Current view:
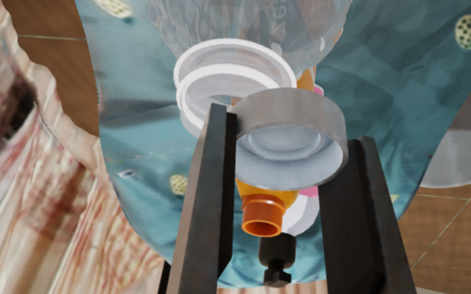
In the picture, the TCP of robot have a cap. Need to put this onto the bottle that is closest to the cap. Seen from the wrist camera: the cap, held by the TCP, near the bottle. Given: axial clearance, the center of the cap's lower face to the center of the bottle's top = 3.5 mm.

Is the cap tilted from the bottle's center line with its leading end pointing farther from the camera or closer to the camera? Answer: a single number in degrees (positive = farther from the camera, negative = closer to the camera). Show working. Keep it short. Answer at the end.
If it were straight, the cap would be seen about 53° from end-on
It's seen about 52° from end-on
Its tail end leans 53 - 52 = 1° closer to the camera, so its leading end points farther from the camera
Answer: 1
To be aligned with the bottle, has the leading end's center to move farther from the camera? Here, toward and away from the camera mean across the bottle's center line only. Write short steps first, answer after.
Leading end at (284, 125), bottle at (228, 122)
Gap along the axis ≈ 3.5 mm
Pushed straight on, it lands at (284, 115)
Its miss has a component of 13.7 px closer to the camera
Scale that way ≈ 2.01 px/mm
Offset = 13.7 / 2.01 = 6.8 mm
Answer: Yes
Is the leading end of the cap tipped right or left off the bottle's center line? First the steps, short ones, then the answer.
Leading end at (284, 125)
10 mm back along its center line: (284, 153)
If it were straight, that would be at (281, 154)
The difference has a component of 2.8 px right
At about 3.63 px/mm, that's 2.8 / 3.63 = 0.8 mm
Its tail end leans asin(0.8 / 10) = 5° that way, so its leading end points left
Answer: Left
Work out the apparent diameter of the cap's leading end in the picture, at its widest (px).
119
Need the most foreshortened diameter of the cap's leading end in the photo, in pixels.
73
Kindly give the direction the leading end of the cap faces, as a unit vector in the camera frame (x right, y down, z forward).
[0.05, -0.82, 0.57]
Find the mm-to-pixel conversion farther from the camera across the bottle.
1.9
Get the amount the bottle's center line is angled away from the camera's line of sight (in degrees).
54
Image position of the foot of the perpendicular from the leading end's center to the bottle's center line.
(226, 131)
